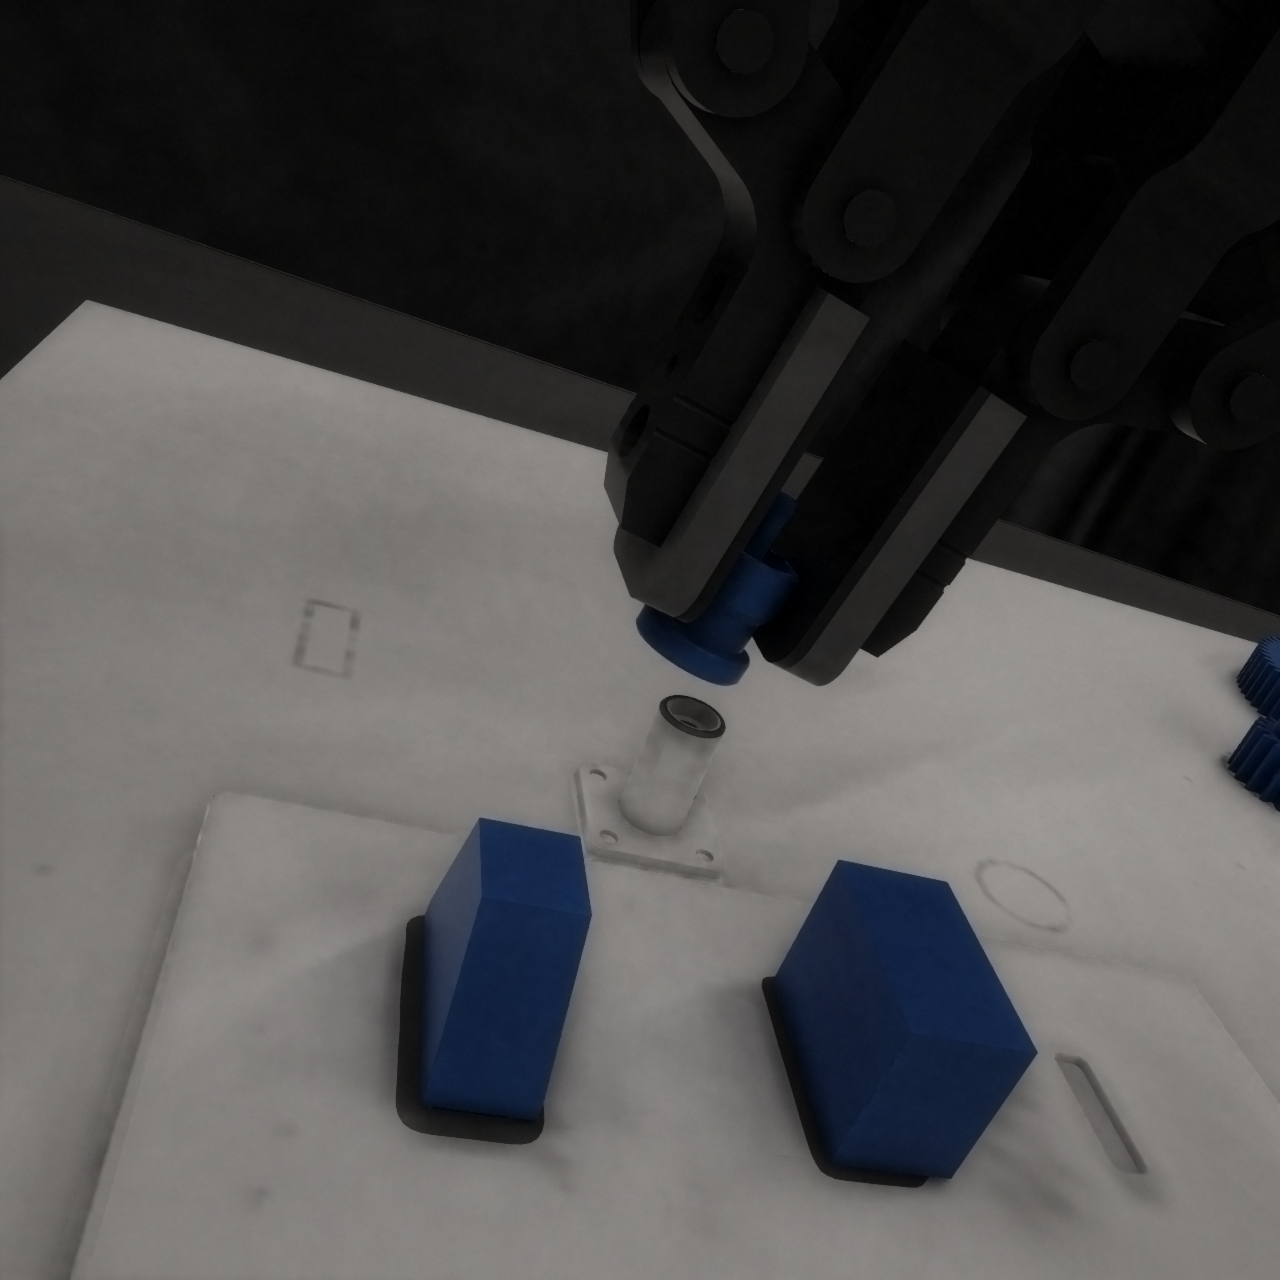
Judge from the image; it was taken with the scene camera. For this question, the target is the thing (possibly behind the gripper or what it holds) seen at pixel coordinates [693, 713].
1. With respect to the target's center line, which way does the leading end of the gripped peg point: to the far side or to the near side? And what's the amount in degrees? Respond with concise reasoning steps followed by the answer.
If it were straight, the gripped peg would be seen about 65° from end-on
It's seen about 74° from end-on
Its top leans 74 - 65 = 9° to the far side, so its leading end points to the near side
Answer: near side, 9 deg
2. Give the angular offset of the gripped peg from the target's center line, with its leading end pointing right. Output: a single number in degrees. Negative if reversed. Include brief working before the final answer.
Leading end at [685, 653]
20 mm back along its center line: [775, 510]
If it were straight, that would be at [748, 503]
The difference has a component of 27.9 px right
At about 8.86 px/mm, that's 27.9 / 8.86 = 3.1 mm
Its top leans asin(3.1 / 20) = 9° that way, so its leading end points left
Answer: -9
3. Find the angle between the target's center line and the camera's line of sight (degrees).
63 deg
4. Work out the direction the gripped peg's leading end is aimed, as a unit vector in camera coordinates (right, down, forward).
[-0.51, 0.82, 0.28]
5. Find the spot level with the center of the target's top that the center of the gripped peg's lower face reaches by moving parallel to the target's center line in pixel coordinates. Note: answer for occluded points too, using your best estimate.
[668, 694]
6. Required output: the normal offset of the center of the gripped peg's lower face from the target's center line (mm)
4.3 mm
